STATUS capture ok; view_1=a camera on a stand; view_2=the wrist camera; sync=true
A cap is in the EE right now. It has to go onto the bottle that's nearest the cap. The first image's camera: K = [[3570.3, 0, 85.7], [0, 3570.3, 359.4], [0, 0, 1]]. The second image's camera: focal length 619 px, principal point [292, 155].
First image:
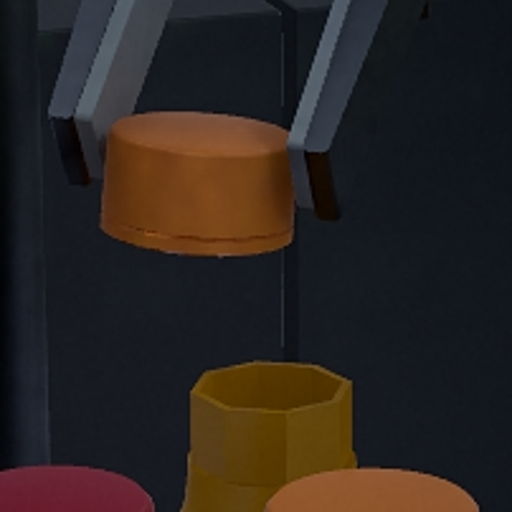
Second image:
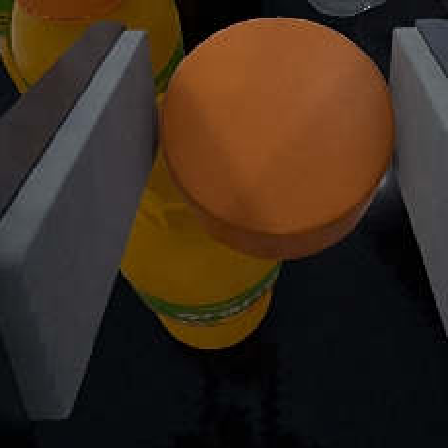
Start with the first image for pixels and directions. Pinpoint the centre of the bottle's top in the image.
[271, 386]
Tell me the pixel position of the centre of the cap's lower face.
[196, 234]
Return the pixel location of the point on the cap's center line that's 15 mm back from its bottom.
[202, 146]
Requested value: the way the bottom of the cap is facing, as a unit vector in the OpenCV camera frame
[-0.06, 0.96, 0.27]
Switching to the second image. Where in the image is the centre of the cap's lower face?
[278, 159]
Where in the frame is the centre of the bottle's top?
[187, 148]
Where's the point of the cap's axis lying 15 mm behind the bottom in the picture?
[277, 125]
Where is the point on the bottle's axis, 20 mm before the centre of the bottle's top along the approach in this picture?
[179, 100]
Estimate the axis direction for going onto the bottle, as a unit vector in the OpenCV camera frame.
[-0.08, 0.39, 0.92]
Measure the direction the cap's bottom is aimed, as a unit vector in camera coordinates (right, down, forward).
[-0.02, 0.32, 0.95]
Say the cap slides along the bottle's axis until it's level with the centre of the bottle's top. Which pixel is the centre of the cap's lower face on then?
[270, 203]
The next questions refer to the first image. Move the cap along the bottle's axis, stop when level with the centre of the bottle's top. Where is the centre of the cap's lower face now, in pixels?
[197, 357]
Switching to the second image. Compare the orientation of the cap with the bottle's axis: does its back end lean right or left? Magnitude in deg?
left, 4°
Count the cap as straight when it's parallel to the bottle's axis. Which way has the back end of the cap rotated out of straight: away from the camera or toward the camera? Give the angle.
Toward the camera, 4°
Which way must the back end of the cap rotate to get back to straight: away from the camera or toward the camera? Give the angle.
Away from the camera, 4°
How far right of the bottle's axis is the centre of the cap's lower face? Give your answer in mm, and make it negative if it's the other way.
15.8
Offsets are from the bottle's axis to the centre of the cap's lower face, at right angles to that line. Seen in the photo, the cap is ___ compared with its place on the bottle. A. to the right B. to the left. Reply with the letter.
A
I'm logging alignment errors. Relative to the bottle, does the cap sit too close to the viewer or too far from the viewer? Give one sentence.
It sits too close to the viewer.
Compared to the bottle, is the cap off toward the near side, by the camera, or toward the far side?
Toward the near side, 12.0 mm.
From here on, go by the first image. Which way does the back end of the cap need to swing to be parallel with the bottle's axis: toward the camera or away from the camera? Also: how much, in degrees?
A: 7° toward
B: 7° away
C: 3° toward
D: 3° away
C
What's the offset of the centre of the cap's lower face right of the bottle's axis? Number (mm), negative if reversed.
-12.3
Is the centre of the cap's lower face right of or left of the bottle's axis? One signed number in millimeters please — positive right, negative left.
-12.3
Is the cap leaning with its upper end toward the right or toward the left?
Its upper end is leaning toward the right.
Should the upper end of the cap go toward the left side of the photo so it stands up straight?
Yes
